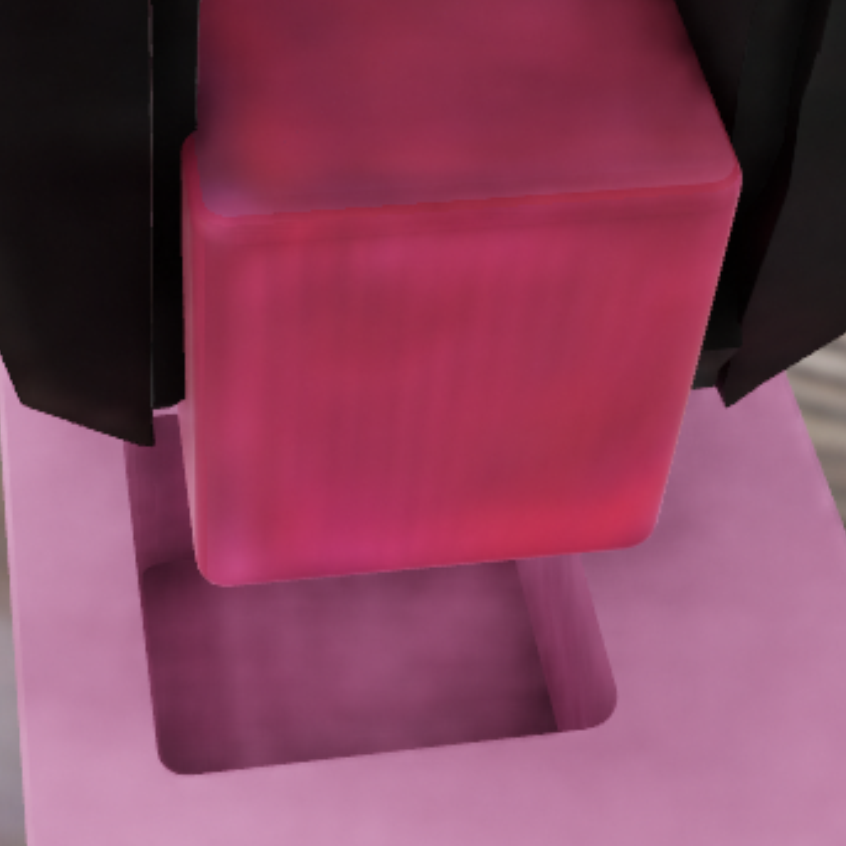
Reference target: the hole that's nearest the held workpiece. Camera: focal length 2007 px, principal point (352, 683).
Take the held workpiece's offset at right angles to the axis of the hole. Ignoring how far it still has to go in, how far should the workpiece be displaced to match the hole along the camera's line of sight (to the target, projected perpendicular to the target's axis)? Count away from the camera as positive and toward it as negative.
-2.9 mm
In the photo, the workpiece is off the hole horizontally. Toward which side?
The right side
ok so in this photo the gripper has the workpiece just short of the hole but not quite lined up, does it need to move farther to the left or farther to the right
farther to the left
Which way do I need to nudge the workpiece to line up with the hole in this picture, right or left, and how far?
Left, 1.6 mm
